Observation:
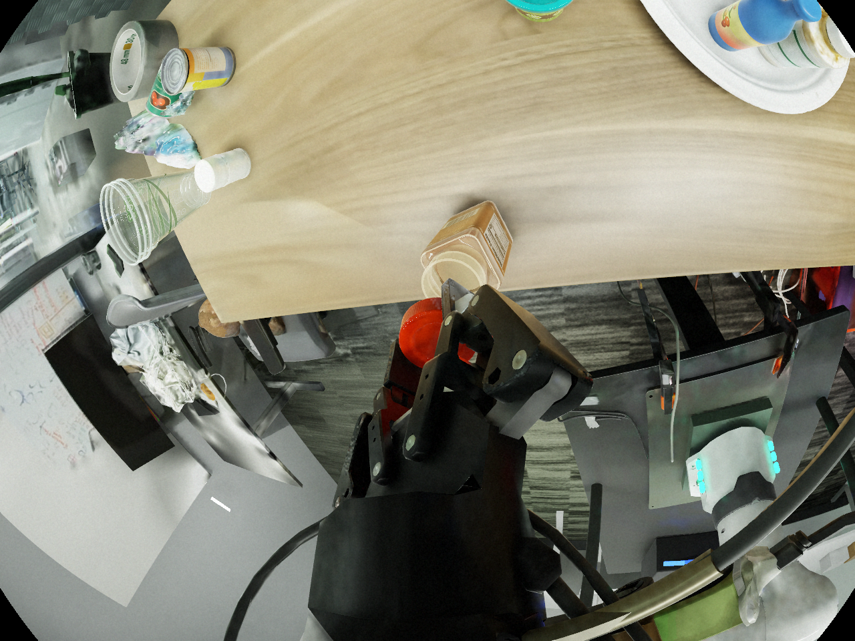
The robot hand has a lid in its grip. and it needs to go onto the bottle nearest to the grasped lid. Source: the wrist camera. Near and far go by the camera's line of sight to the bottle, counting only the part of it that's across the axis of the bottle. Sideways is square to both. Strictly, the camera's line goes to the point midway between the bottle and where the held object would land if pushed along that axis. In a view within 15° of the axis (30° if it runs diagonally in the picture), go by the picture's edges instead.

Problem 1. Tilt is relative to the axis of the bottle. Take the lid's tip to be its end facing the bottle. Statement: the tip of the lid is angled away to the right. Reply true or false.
false
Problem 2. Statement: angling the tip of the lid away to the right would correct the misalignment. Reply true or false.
true
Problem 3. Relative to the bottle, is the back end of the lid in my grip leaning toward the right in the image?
Yes
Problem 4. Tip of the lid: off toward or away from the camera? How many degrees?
Away, 6°
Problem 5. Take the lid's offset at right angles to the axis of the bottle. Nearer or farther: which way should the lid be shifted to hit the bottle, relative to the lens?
Nearer
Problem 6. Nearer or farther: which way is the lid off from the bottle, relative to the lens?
Farther
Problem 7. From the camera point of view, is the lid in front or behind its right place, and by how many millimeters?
Behind, 20.8 mm
